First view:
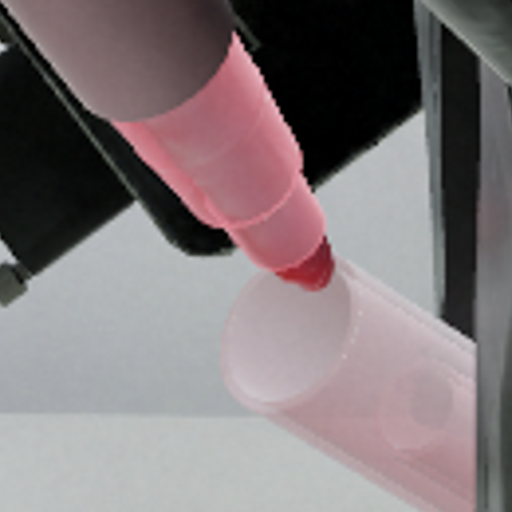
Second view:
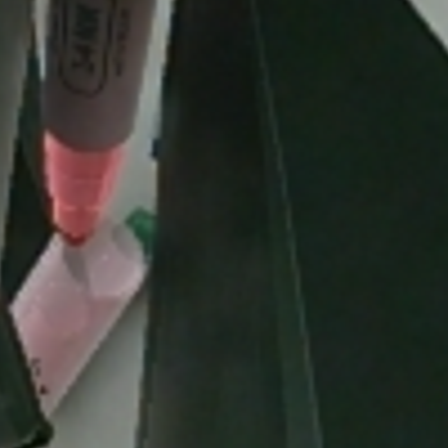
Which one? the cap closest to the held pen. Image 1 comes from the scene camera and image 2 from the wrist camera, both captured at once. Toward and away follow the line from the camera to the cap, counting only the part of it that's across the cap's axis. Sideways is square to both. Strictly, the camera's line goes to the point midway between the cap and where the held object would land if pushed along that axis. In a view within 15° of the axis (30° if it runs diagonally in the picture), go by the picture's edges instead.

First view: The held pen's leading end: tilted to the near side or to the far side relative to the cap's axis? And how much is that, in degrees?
far side, 5 degrees

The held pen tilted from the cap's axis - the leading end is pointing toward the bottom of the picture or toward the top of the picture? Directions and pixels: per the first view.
down
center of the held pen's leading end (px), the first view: x=322, y=281
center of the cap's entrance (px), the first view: x=288, y=328
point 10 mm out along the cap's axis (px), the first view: x=199, y=273
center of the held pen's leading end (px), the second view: x=72, y=243
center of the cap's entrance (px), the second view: x=101, y=254
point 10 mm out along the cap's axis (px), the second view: x=127, y=214
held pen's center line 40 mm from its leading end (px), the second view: x=96, y=36
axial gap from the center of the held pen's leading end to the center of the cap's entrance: 0.8 mm
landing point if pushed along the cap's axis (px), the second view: x=70, y=246
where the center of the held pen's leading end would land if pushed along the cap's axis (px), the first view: x=328, y=285

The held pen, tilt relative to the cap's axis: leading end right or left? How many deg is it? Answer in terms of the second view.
right, 14 degrees

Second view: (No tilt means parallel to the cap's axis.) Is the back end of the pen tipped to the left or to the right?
left
